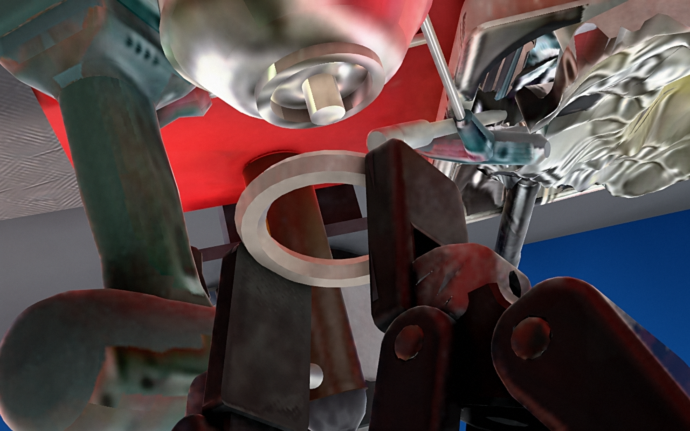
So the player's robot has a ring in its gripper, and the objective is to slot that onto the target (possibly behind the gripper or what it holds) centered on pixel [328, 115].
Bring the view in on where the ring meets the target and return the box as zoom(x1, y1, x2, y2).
zoom(210, 70, 490, 350)
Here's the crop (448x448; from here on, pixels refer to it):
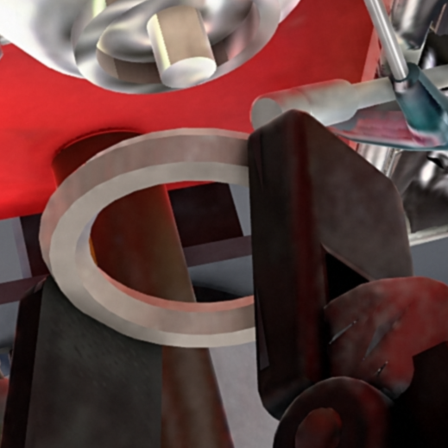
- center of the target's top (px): (188, 72)
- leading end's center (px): (199, 231)
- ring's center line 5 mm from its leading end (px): (198, 261)
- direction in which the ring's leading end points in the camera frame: [0.00, -0.76, 0.64]
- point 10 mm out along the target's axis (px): (206, 135)
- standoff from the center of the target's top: 23.6 mm
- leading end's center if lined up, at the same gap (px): (232, 224)
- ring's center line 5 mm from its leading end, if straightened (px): (208, 266)
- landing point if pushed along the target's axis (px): (157, 79)
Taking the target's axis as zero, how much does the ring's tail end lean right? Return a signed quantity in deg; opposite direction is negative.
-12
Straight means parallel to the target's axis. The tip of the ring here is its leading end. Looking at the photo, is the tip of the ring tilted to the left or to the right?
To the right.
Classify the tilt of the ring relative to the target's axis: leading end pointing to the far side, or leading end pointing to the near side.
far side
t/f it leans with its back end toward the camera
true
